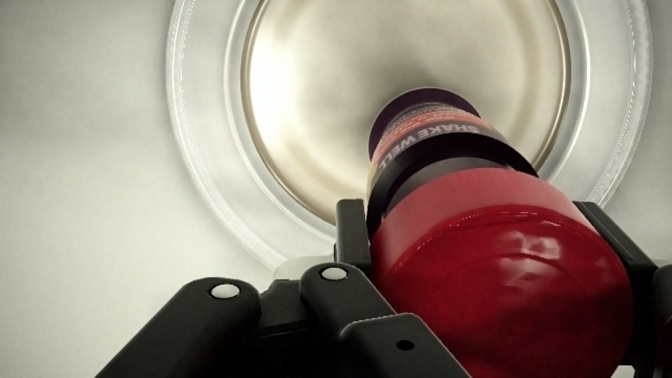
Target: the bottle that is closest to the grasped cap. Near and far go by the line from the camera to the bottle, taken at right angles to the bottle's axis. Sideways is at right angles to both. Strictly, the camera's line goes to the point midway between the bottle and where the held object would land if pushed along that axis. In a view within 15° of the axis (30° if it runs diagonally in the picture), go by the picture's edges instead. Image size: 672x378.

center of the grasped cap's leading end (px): [479, 276]
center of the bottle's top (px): [462, 234]
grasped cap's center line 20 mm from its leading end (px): [500, 326]
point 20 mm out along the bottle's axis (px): [473, 264]
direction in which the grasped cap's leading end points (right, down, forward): [-0.01, -0.35, 0.94]
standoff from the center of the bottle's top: 34.1 mm
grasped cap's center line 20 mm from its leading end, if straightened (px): [495, 319]
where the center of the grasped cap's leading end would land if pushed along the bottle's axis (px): [458, 224]
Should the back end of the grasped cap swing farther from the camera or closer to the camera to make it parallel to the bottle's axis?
closer
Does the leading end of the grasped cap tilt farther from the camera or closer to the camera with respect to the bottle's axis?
closer
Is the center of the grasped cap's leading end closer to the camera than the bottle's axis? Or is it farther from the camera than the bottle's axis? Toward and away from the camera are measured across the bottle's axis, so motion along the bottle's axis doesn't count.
closer
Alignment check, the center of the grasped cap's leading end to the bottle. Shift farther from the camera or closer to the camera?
farther
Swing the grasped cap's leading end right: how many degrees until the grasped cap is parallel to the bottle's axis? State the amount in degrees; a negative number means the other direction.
1.1
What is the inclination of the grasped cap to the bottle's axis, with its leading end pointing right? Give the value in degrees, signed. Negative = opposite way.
-1.1
